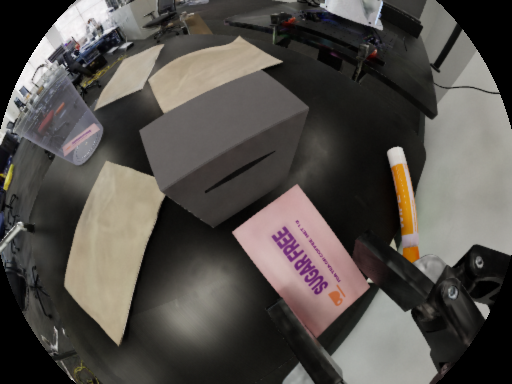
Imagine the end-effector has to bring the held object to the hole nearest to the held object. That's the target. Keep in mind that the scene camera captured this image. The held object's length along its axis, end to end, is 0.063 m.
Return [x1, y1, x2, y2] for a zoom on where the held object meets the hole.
[160, 114, 430, 384]
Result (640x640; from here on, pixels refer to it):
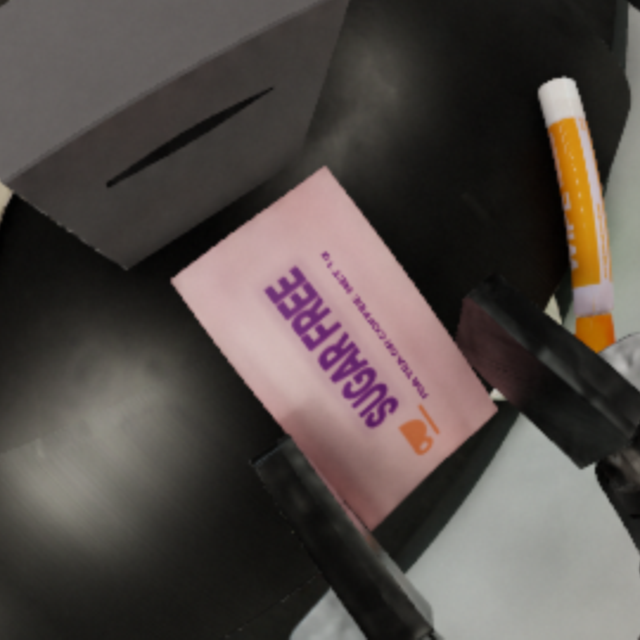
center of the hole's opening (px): x=193, y=133
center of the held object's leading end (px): x=250, y=219
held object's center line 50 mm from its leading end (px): x=407, y=430
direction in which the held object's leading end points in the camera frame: [-0.58, -0.79, 0.19]
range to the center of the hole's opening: 8.2 cm
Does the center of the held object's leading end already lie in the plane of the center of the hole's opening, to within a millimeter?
no
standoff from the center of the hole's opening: 19.8 mm
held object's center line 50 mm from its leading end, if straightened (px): x=410, y=443
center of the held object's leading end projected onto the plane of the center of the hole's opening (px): x=190, y=135
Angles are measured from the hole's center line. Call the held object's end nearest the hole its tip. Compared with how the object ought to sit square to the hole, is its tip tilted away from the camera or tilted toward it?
Toward it
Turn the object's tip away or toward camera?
away
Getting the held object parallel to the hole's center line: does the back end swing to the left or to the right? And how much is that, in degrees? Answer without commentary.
left, 1 deg
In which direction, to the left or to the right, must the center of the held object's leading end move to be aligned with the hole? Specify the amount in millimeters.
right, 0.7 mm
